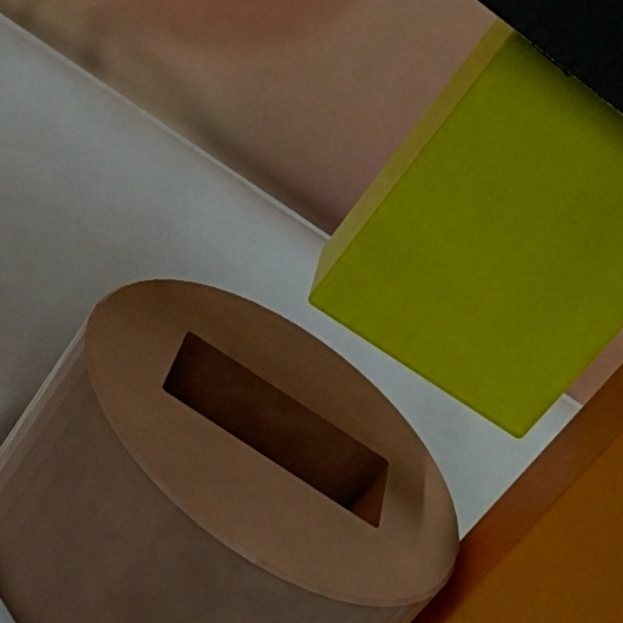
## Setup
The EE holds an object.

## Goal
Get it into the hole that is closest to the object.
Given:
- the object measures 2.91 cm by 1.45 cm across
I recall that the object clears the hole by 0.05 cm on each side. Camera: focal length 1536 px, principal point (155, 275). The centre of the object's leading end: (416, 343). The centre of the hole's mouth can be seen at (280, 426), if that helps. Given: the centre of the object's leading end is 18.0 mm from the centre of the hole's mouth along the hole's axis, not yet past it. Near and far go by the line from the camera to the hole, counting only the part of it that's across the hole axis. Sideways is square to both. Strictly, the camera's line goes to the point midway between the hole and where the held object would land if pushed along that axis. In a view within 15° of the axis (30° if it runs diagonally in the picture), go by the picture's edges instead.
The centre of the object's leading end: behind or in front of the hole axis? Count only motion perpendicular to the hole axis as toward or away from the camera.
Behind
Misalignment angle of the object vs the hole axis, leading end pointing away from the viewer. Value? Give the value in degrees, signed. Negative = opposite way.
1
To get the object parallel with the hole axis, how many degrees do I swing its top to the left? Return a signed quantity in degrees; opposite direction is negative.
0
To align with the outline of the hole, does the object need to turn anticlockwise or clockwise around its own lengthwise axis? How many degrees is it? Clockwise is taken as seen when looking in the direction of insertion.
Clockwise, 1°
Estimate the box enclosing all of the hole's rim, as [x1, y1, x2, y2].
[161, 329, 389, 529]
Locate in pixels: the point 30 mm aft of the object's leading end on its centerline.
(580, 146)
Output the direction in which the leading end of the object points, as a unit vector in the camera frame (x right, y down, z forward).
[-0.50, 0.73, 0.47]
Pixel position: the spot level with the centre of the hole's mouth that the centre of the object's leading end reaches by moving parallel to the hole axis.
(330, 449)
